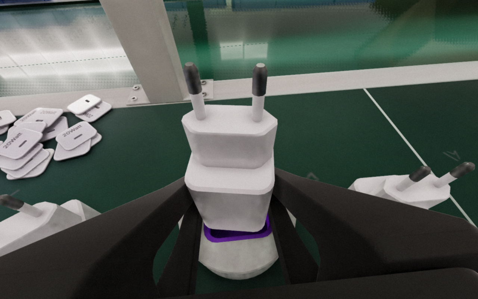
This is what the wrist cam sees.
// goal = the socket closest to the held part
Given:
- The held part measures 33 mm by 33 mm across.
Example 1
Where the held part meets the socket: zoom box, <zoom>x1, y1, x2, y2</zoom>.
<zoom>90, 19, 370, 299</zoom>
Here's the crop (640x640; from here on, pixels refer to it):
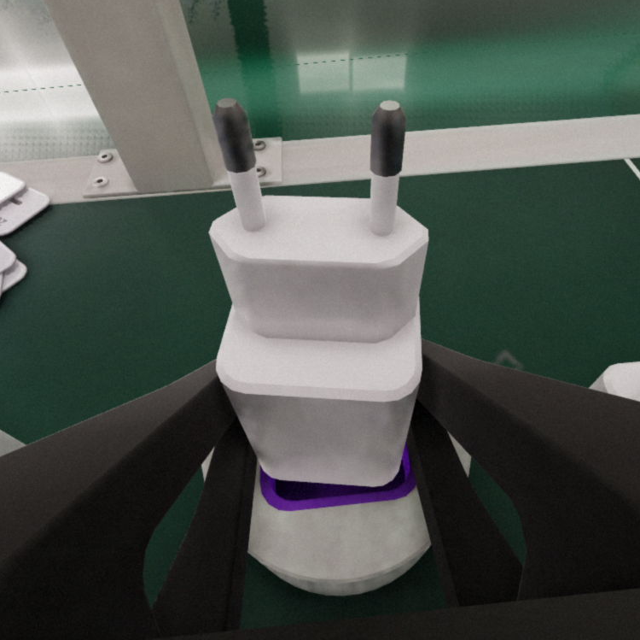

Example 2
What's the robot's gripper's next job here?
Roll the held part 10 deg counterclockwise, as seen from its back end. Then push it straight in.

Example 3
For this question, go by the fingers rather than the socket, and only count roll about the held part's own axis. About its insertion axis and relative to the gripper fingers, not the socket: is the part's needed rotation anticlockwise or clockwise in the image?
anticlockwise

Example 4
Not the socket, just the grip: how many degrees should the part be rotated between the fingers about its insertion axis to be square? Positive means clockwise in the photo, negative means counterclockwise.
-9°
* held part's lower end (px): (333, 415)
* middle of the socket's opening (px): (335, 425)
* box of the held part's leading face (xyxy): [254, 355, 400, 489]
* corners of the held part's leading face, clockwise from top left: (278, 355), (399, 361), (400, 489), (254, 479)
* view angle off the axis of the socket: 22 deg
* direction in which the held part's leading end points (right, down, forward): [0.02, 0.63, 0.78]
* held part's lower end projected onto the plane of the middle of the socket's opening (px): (334, 426)
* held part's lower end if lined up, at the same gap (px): (334, 414)
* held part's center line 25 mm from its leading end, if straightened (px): (328, 367)
